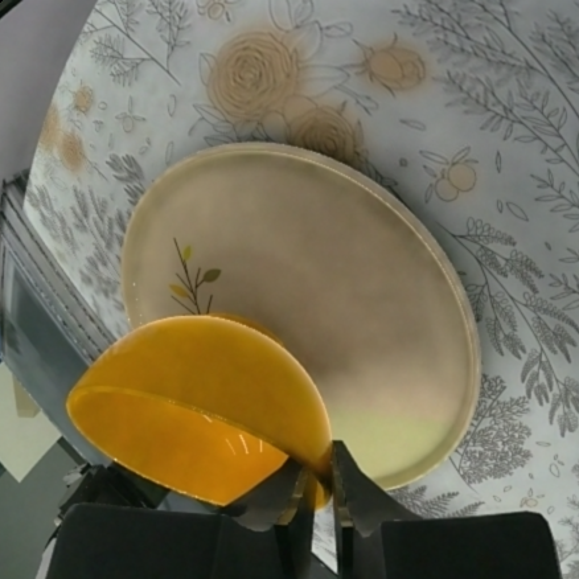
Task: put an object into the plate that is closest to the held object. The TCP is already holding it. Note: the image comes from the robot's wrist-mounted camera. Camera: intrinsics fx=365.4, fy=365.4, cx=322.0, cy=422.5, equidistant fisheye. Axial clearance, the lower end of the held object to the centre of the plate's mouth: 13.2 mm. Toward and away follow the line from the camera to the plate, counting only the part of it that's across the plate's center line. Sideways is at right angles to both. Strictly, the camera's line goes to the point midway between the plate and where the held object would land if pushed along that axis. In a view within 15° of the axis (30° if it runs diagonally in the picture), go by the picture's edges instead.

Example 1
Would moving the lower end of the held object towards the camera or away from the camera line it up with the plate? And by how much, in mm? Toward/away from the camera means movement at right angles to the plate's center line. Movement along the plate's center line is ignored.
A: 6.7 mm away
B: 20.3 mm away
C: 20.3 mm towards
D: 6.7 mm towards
A

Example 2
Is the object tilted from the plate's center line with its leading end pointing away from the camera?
No

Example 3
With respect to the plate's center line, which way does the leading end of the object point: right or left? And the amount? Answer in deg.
Left, 19°

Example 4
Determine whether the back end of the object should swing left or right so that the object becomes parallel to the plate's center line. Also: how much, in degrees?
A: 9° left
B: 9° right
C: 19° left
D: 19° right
C

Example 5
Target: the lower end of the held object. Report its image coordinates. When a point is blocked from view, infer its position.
(236, 353)

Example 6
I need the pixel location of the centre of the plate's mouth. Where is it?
(261, 361)

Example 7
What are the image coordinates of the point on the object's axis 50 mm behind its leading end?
(198, 449)

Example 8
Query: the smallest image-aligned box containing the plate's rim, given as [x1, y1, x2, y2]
[122, 150, 471, 490]

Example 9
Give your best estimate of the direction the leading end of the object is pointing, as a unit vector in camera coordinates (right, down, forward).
[0.19, -0.86, 0.47]

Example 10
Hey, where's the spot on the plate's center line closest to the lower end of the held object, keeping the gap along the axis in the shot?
(247, 376)

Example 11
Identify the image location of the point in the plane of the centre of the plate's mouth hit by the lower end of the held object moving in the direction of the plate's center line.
(251, 338)
